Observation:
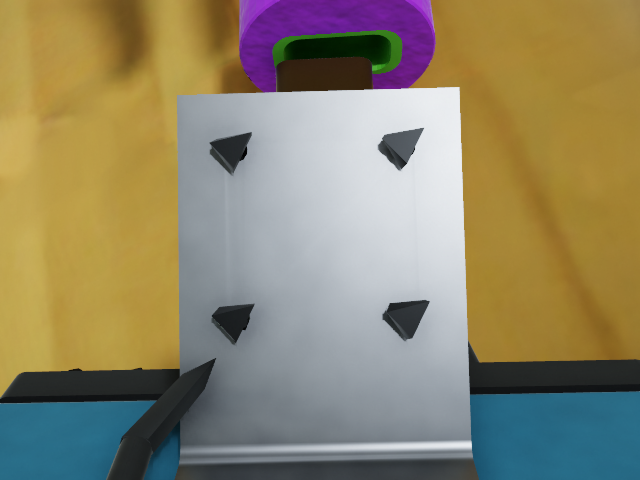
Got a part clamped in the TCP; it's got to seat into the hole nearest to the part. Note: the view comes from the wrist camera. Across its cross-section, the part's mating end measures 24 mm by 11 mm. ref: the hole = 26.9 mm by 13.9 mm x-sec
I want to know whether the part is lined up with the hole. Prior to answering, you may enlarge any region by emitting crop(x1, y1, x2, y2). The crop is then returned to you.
crop(200, 0, 420, 220)
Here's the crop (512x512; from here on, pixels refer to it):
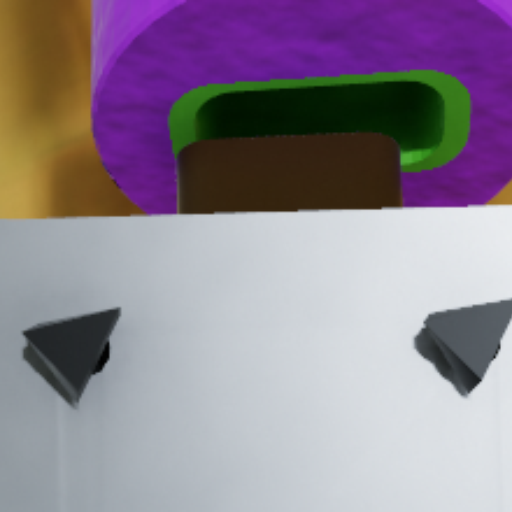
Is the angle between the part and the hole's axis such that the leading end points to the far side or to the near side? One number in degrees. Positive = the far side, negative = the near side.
-8
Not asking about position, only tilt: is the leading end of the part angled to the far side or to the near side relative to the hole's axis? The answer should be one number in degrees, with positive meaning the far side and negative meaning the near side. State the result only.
-8
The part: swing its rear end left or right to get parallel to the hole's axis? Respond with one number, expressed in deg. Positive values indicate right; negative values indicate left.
1
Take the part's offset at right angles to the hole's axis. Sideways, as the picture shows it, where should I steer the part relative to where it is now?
Further right
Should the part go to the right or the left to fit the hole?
It should go to the right.
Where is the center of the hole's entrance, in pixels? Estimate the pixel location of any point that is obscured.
(320, 129)
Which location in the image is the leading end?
(288, 162)
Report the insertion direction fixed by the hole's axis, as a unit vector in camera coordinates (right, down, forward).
[-0.04, -0.90, 0.43]
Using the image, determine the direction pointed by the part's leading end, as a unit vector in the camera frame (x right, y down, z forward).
[-0.02, -0.95, 0.30]
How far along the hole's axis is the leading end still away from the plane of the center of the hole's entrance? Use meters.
0.0032 m
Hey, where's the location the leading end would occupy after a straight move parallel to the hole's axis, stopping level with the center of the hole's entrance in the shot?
(287, 138)
